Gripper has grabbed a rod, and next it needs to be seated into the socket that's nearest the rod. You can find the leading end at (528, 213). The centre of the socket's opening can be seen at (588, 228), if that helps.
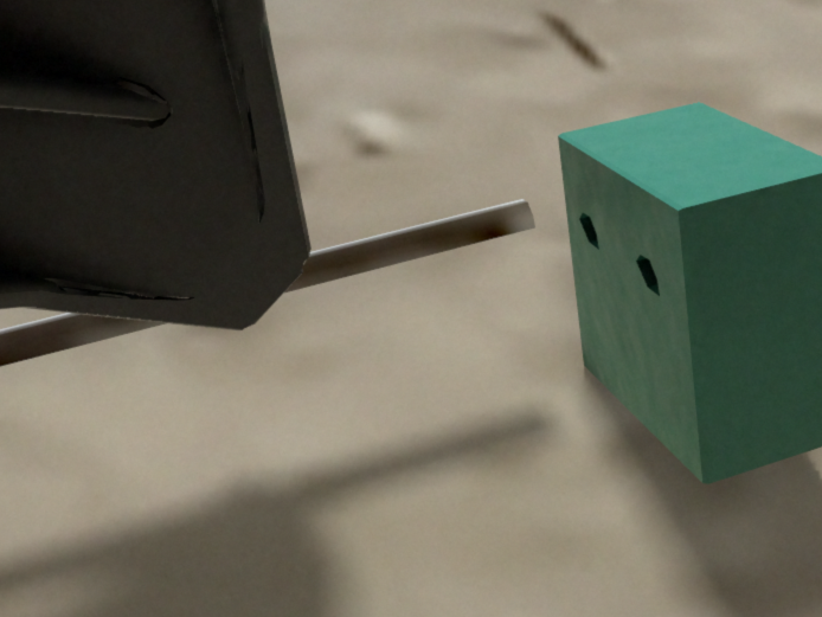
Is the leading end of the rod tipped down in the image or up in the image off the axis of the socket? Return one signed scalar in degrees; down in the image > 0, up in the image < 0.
-0.3
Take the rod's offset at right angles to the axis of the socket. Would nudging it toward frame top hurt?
Yes
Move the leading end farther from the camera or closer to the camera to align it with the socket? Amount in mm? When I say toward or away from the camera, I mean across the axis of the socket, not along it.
Closer, 3.7 mm
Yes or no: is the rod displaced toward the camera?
No
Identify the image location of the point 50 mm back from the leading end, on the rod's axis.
(97, 321)
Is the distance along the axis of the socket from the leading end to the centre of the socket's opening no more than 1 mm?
No
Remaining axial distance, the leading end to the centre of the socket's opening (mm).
5.5 mm
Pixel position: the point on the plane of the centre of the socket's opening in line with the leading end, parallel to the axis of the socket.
(571, 202)
